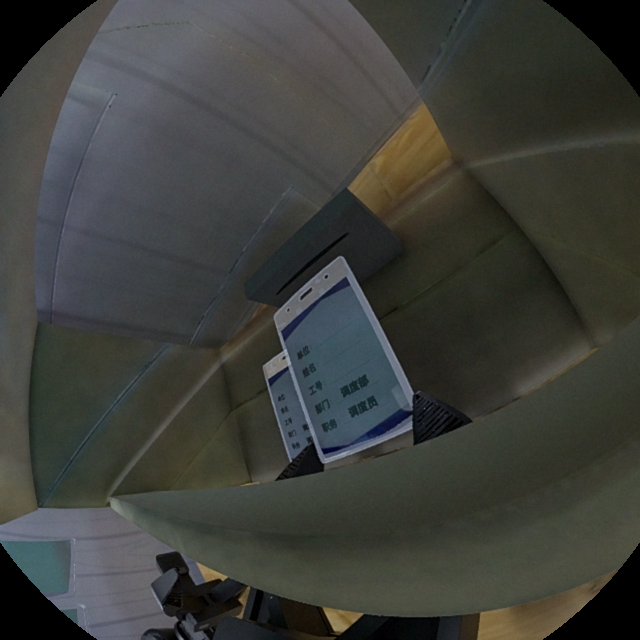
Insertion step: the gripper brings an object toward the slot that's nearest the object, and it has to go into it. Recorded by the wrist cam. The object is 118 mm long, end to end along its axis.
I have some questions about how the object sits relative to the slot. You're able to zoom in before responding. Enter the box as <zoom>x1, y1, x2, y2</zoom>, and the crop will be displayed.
<zoom>150, 170, 530, 550</zoom>
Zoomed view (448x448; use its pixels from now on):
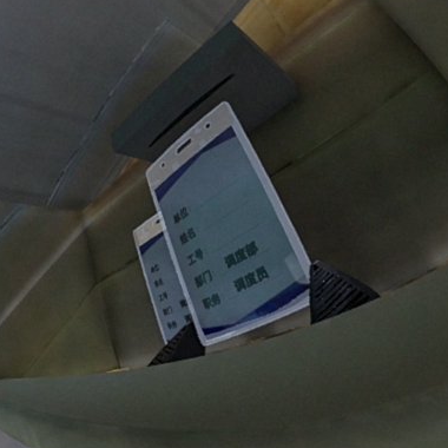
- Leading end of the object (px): [181, 138]
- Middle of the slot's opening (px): [186, 112]
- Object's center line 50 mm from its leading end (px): [209, 207]
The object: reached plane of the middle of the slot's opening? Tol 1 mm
No
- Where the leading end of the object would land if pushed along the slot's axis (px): [176, 125]
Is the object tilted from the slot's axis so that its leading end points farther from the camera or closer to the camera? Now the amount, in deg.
Farther, 3°
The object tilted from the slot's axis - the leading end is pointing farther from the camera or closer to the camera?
Farther
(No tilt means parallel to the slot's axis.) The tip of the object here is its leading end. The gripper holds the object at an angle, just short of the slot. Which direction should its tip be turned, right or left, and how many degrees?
Right, 2 degrees
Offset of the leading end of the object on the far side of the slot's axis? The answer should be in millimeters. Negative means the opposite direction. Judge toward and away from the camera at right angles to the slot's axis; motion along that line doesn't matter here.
9
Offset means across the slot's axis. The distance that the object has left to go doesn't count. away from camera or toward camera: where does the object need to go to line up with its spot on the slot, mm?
toward camera, 9 mm
